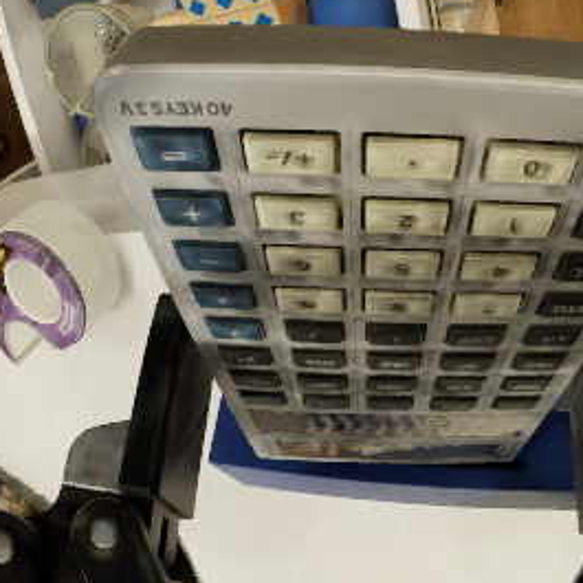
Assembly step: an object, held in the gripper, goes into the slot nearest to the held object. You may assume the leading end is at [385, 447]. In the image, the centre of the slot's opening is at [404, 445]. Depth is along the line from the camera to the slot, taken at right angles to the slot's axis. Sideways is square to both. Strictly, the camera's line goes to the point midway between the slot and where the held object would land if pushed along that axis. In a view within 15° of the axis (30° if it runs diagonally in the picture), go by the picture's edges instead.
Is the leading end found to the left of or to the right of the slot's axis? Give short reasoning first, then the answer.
Leading end at [385, 447], slot at [404, 445]
Gap along the axis ≈ 5.5 mm
Pushed straight in, it lands at [388, 452]
Its miss has a component of 17.0 px to the left
Scale that way ≈ 3.51 px/mm
Offset = 17.0 / 3.51 = 4.8 mm
=> Left
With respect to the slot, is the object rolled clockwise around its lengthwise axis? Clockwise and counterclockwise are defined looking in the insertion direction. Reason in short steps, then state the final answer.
Across its leading end, its midline runs from [259, 442] to [510, 446]
Matched to the slot, that would run from [261, 429] to [511, 459]
So it's rolled about 6° anticlockwise
=> No
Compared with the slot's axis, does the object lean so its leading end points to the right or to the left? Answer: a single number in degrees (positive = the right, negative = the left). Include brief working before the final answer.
Leading end at [385, 447]
50 mm back along its center line: [390, 379]
If it were straight, that would be at [351, 385]
The difference has a component of 38.1 px to the right
At about 4.87 px/mm, that's 38.1 / 4.87 = 7.8 mm
Its tail end leans asin(7.8 / 50) = 9° that way, so its leading end points to the left
=> -9
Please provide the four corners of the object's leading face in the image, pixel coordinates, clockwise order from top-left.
[260, 426], [509, 431], [512, 461], [258, 458]
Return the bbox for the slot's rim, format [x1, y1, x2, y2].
[281, 417, 530, 470]
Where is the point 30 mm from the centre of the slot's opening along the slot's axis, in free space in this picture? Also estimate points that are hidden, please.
[389, 414]
